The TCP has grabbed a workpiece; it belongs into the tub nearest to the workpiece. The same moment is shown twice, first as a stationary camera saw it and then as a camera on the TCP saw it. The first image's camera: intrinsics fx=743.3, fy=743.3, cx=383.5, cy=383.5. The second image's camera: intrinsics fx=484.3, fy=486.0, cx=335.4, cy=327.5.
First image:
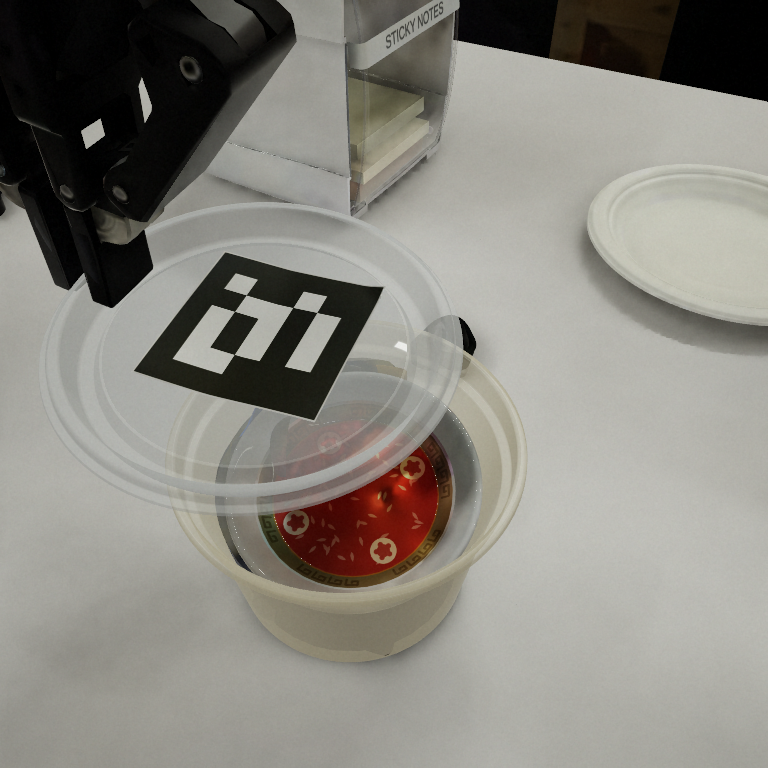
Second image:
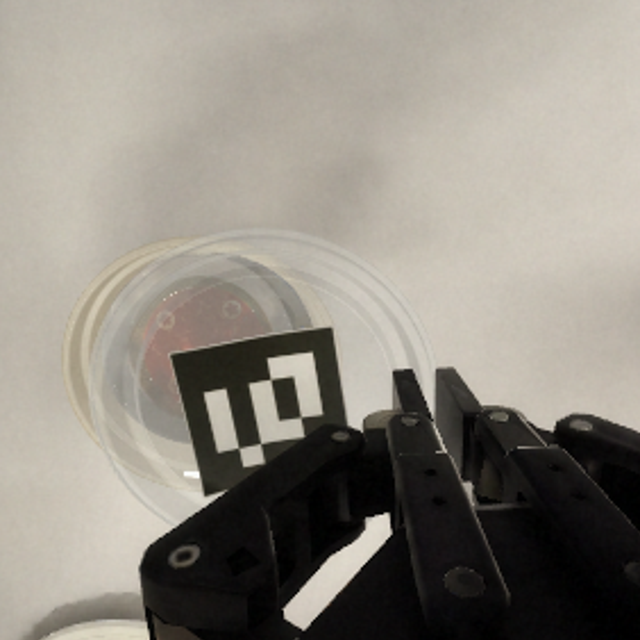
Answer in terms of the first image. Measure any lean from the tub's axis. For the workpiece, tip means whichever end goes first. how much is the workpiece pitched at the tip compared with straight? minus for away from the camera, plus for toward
-3.9°
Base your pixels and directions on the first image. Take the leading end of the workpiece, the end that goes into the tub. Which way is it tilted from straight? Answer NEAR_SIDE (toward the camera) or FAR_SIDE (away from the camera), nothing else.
FAR_SIDE
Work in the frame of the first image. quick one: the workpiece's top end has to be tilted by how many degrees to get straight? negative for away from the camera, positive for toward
-3.9°
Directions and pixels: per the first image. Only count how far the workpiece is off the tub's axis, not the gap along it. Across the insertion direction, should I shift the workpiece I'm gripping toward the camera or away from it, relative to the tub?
I should shift it toward the camera.
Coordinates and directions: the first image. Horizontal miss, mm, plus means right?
-24.3 mm
